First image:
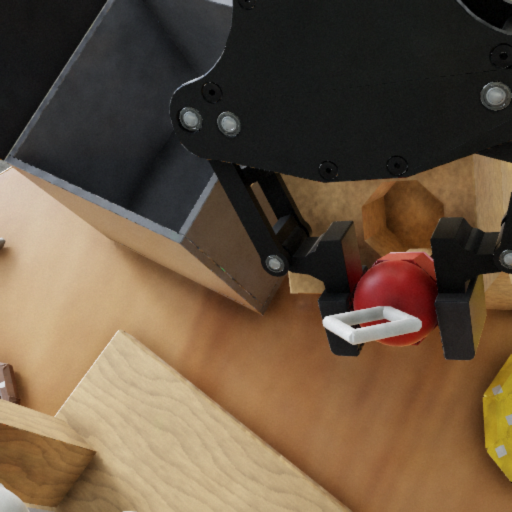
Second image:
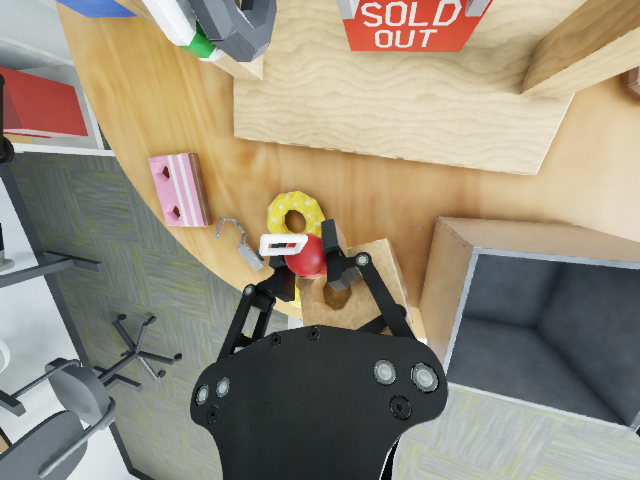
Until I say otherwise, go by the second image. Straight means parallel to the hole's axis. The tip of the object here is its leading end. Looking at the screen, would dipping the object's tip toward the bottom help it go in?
Yes

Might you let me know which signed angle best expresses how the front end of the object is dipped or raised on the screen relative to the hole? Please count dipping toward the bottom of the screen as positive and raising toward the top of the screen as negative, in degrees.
-4°

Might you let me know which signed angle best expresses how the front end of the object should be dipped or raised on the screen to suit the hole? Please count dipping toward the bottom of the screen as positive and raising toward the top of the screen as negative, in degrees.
+4°

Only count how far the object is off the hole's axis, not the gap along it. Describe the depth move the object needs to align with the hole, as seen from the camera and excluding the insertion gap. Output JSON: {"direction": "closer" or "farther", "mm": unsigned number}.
{"direction": "closer", "mm": 13}

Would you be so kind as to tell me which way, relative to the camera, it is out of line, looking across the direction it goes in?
Away from the camera

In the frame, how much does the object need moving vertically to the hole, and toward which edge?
12 mm, toward the bottom edge
